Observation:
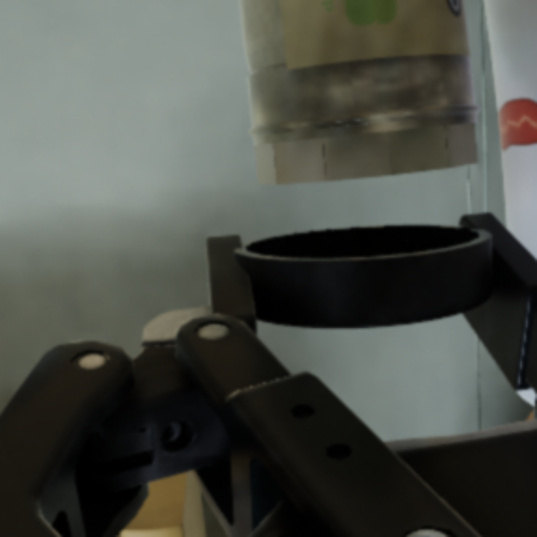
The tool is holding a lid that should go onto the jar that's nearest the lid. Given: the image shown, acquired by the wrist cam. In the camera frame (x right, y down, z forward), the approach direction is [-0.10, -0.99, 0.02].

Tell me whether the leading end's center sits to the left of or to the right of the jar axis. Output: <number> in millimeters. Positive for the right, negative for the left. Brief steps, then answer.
Leading end at x=362, y=240, jar at x=369, y=172
Gap along the axis ≈ 12.8 mm
Pushed straight on, it lands at x=356, y=174
Its miss has a component of 13.2 px to the left
Scale that way ≈ 5.09 px/mm
Offset = 13.2 / 5.09 = 2.6 mm
=> -2.6

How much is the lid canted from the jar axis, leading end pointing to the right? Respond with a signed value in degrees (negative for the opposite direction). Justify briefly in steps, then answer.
Leading end at x=362, y=240
10 mm back along its center line: x=364, y=291
If it were straight, that would be at x=366, y=290
The difference has a component of 1.9 px to the left
At about 5.12 px/mm, that's 1.9 / 5.12 = 0.4 mm
Its back end leans asin(0.4 / 10) = 2° that way, so its leading end points to the right
=> 2

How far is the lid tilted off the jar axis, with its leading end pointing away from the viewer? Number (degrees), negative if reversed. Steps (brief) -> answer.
Leading end at x=362, y=240
10 mm back along its center line: x=364, y=291
If it were straight, that would be at x=366, y=290
The difference has a component of 0.0 px away from the viewer
At about 0.93 px/mm, that's 0.0 / 0.93 = 0.0 mm
Its back end leans asin(0.0 / 10) = 0° that way
=> 0
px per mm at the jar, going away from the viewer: 0.2
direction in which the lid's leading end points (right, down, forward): [-0.06, -1.00, 0.01]
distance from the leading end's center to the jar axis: 5.4 mm
